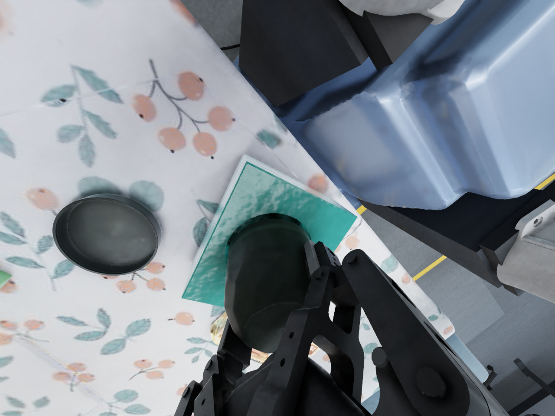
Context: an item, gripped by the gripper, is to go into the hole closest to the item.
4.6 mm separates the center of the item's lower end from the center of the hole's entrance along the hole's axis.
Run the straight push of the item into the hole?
No. Swing the item's rear end 5° to the right and 2° toward the viewer, pivoting on its leading end. Then push it straight in.
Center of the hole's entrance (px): (270, 253)
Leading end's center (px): (271, 256)
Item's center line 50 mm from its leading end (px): (278, 304)
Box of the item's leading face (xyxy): [227, 218, 312, 287]
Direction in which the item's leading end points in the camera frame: [-0.12, -0.43, 0.90]
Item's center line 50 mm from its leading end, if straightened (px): (284, 300)
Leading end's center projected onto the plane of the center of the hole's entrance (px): (270, 253)
